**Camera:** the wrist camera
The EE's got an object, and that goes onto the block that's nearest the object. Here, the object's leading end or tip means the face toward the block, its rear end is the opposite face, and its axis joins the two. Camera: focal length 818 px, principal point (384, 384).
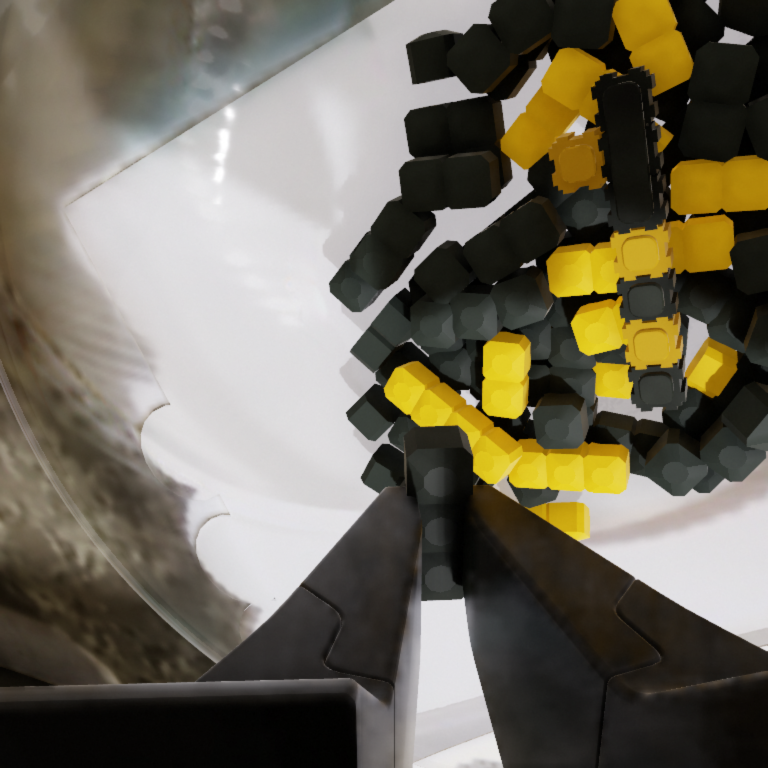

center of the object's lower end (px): (435, 501)
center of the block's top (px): (501, 382)
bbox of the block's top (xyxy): [480, 343, 523, 420]
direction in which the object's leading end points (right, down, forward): [-0.03, -0.38, 0.92]
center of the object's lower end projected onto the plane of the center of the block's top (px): (502, 394)
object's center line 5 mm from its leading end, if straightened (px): (424, 520)
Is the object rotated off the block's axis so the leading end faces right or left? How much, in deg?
23° left
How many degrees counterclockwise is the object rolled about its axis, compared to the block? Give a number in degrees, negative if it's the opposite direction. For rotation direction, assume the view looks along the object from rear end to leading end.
0
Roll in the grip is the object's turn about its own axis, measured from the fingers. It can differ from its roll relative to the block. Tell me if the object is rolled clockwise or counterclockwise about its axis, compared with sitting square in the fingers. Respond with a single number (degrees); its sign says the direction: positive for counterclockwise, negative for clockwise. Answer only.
1
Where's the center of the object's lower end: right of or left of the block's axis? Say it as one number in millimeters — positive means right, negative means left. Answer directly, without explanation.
0.4
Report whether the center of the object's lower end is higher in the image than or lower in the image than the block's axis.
lower
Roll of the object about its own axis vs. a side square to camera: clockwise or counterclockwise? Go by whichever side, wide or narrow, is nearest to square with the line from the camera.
clockwise
